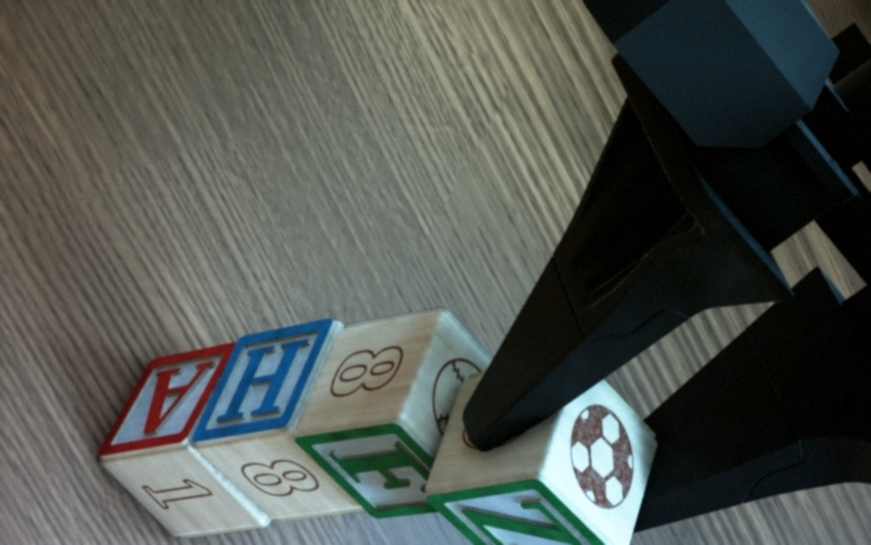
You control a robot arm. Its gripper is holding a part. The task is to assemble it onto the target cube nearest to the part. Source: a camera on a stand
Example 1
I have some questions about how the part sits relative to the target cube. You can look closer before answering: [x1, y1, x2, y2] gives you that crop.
[330, 165, 710, 545]
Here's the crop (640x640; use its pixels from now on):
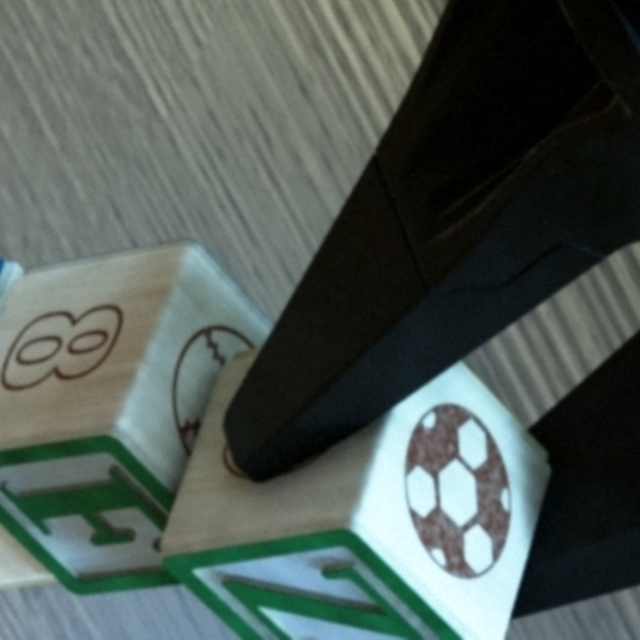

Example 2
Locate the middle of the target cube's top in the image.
[226, 405]

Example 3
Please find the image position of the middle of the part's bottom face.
[260, 523]

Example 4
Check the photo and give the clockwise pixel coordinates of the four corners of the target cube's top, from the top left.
[193, 232], [332, 381], [259, 579], [112, 431]

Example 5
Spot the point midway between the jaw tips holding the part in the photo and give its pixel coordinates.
[324, 537]

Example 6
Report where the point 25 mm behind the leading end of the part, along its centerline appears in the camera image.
[426, 496]

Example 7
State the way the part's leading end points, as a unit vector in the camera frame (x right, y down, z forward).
[-0.75, 0.18, 0.63]

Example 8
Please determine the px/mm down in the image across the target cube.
8.4

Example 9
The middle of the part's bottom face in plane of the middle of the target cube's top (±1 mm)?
Yes

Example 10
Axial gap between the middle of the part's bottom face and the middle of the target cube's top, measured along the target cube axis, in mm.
0.9 mm

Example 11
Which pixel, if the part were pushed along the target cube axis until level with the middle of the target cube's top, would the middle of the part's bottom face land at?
[254, 524]

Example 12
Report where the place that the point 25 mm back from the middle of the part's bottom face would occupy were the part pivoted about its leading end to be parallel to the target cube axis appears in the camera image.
[426, 500]

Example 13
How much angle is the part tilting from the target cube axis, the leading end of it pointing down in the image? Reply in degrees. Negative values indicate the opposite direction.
+1.0

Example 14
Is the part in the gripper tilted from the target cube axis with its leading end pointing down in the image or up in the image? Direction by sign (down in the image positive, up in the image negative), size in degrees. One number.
+1.0

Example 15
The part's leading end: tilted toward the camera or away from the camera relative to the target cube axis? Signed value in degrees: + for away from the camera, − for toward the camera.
-0.5

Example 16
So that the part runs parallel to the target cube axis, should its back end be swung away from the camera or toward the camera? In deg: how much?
Toward, 0.5°

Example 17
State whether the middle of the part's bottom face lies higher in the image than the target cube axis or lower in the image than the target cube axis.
Lower

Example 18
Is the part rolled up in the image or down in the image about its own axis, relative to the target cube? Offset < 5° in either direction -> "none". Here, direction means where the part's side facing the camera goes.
none

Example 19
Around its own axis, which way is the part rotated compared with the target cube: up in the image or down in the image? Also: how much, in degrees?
Down, 1.3°

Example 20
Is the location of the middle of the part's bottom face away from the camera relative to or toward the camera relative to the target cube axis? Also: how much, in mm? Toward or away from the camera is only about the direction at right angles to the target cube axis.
Away, 1.9 mm

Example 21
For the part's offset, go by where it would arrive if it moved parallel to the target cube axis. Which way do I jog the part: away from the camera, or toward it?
toward

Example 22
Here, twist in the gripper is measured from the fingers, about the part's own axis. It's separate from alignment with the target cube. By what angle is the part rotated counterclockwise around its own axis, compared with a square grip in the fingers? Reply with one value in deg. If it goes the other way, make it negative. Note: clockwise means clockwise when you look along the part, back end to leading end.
0.0

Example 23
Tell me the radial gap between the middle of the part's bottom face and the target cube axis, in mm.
14.7 mm
